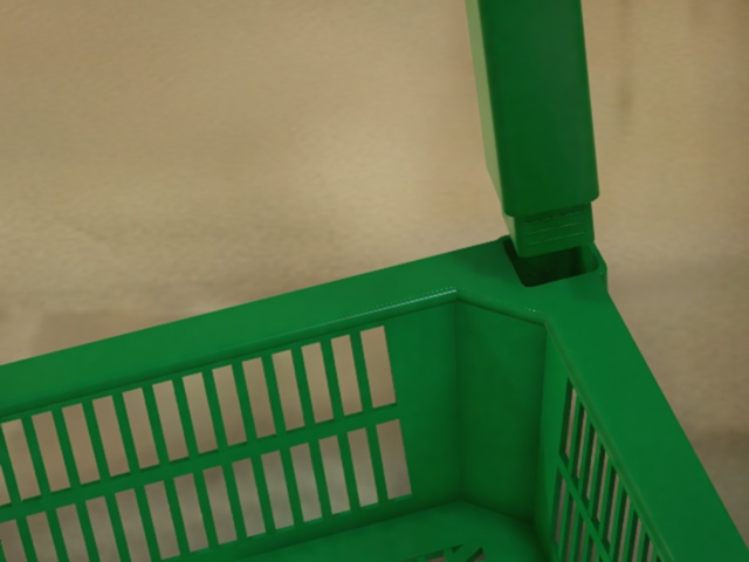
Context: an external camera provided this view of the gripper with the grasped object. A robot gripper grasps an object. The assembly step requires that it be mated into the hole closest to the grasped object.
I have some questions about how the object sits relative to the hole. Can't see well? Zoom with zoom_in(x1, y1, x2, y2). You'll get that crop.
zoom_in(350, 60, 740, 450)
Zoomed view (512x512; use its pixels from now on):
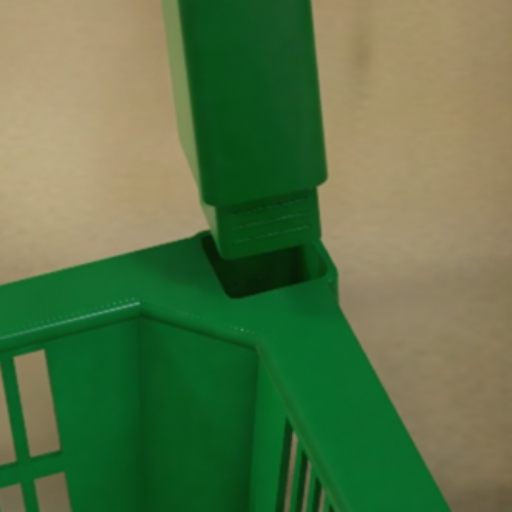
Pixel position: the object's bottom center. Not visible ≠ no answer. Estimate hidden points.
[261, 222]
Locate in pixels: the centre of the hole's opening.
[263, 255]
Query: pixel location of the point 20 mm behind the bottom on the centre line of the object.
[249, 112]
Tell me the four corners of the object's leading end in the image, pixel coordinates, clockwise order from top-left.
[200, 205], [299, 184], [324, 240], [222, 262]
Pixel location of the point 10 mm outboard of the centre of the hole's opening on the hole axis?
[259, 204]
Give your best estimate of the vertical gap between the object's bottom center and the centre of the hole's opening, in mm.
8.8
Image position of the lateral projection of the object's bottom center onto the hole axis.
[260, 210]
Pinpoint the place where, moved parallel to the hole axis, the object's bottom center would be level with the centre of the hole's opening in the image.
[264, 267]
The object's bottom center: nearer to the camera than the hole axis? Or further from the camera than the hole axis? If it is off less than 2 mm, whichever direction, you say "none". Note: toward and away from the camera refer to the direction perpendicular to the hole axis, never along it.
Nearer
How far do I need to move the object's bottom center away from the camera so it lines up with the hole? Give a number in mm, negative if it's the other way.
2.9
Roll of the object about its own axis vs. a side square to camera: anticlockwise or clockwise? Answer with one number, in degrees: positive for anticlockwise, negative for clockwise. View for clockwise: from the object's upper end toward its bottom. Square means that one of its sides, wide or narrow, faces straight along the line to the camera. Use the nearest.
10
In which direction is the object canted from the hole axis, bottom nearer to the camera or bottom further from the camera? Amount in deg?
3 degrees nearer
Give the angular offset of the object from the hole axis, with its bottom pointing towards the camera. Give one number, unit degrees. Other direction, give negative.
3
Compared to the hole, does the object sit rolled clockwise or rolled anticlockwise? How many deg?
5 degrees clockwise
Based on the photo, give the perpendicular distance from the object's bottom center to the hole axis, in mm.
2.9
